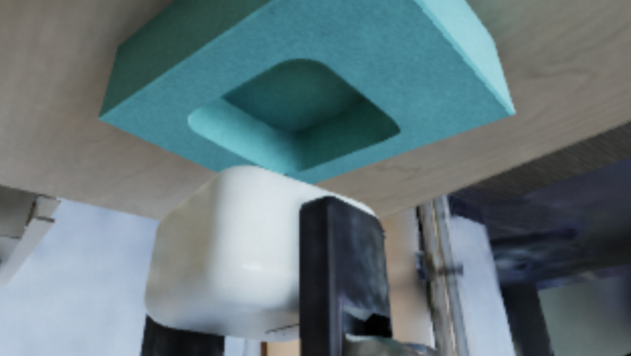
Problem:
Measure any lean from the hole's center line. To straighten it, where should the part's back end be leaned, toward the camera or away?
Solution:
It should be leaned away from the camera.
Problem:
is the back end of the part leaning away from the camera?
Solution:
no
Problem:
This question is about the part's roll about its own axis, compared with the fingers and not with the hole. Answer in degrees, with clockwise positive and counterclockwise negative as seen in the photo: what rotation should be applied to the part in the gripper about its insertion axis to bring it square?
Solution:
+14°
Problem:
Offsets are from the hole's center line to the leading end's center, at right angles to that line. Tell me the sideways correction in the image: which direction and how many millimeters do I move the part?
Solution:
Right, 6.9 mm
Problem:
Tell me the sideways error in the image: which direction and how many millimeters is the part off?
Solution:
Left, 6.9 mm
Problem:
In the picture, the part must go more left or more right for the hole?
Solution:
More right
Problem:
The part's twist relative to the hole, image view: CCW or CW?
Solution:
CCW
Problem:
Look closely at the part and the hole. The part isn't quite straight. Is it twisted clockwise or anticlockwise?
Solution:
anticlockwise
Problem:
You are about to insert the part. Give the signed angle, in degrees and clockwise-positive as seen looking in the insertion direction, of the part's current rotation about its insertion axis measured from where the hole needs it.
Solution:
-14°
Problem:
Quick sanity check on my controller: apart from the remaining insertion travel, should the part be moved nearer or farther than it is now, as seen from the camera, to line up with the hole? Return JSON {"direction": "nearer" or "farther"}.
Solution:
{"direction": "farther"}
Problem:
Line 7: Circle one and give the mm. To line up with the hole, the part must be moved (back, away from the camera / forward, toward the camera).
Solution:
Back, away from the camera, 2.3 mm
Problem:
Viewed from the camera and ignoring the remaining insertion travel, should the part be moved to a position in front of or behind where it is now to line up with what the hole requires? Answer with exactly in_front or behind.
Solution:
behind
